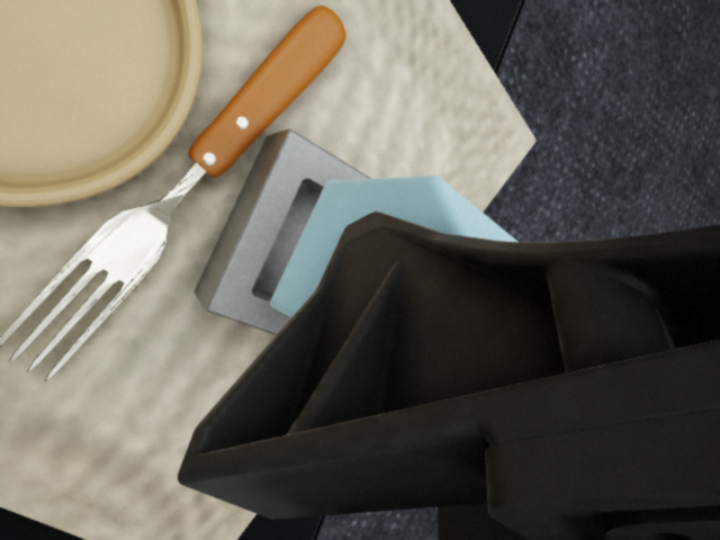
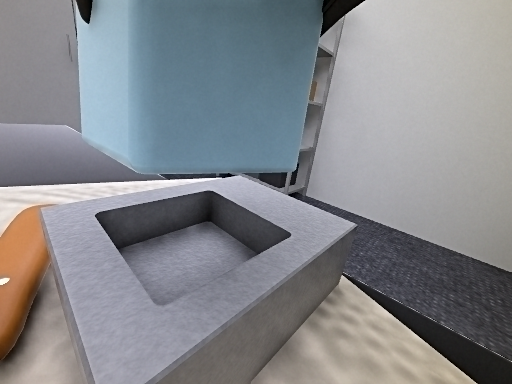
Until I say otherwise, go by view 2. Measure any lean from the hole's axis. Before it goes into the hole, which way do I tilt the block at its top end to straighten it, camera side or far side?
Camera side

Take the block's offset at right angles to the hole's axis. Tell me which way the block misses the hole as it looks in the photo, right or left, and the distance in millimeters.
Left, 2.2 millimeters

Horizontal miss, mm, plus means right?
-2.2 mm

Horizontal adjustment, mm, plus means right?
2.2 mm

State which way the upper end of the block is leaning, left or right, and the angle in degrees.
Right, 2 degrees

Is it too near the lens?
Yes

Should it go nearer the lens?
No

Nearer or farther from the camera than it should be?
nearer
